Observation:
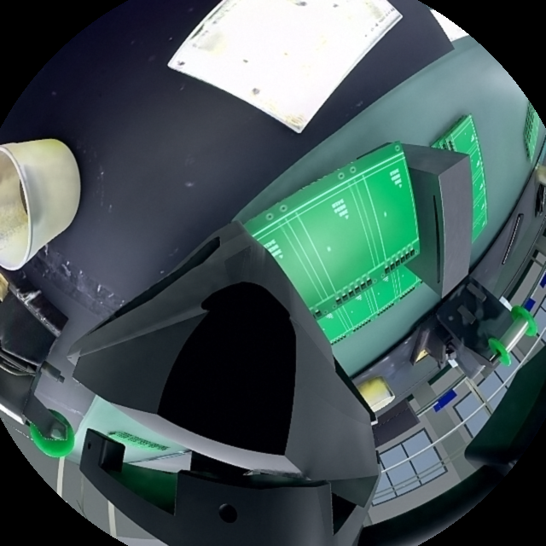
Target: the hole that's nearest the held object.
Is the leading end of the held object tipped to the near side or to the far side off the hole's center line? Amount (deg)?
1 degree to the far side

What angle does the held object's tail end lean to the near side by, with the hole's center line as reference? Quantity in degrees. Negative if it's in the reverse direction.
1

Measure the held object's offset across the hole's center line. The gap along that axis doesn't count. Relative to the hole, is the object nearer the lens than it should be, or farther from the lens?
Nearer
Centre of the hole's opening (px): (438,246)
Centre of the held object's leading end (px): (414,204)
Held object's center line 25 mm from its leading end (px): (385,222)
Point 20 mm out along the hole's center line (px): (419,260)
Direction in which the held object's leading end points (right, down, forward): [0.85, -0.51, -0.10]
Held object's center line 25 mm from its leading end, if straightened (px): (385,223)
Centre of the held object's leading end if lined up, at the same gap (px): (428,254)
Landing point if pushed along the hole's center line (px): (424,196)
